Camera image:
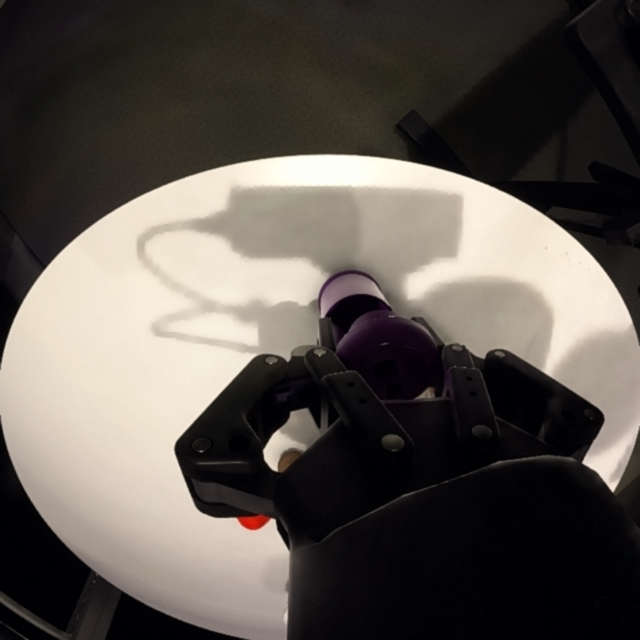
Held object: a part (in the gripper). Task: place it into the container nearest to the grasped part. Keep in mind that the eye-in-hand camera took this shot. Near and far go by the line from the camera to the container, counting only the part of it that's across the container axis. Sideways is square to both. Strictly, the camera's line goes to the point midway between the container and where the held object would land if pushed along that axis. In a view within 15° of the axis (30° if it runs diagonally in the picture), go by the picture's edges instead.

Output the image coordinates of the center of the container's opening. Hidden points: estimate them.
(359, 330)
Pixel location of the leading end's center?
(378, 335)
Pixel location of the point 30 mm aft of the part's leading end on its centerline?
(389, 379)
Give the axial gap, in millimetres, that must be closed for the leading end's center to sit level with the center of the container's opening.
26.3 mm
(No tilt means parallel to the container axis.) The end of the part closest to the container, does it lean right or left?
It leans right.
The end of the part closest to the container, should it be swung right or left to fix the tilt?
It should be swung left.
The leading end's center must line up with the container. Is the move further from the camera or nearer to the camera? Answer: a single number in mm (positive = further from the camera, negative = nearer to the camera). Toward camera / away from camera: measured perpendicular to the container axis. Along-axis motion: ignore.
+5.8
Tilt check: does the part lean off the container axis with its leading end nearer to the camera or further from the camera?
nearer
